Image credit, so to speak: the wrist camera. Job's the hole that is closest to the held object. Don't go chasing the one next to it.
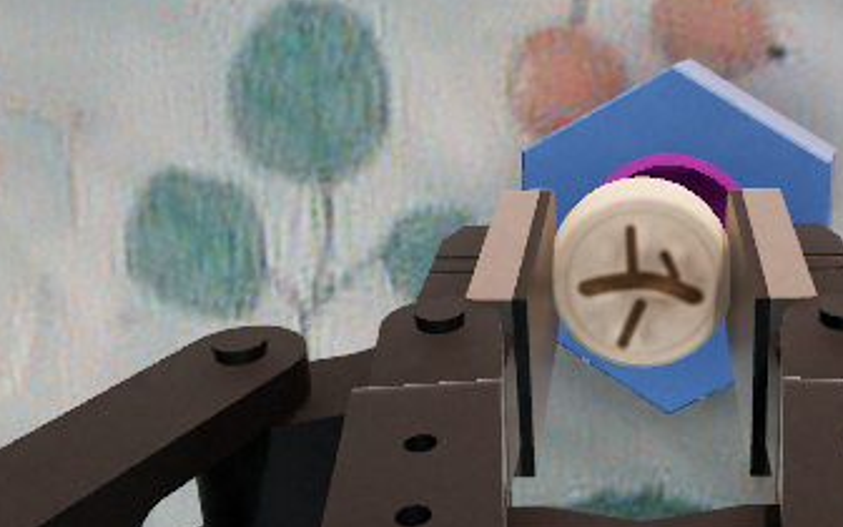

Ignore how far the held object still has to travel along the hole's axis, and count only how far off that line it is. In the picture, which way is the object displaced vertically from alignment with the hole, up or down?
Up
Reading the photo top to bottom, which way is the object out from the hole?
Toward the top
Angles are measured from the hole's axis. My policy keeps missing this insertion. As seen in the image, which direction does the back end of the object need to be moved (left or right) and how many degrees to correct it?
Left, 11 degrees
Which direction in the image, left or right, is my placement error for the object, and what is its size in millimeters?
Right, 0.7 mm
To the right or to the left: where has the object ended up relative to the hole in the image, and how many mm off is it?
To the right, 0.7 mm
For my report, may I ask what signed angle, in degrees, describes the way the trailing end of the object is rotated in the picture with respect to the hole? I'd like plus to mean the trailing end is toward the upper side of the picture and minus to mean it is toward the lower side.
-5°
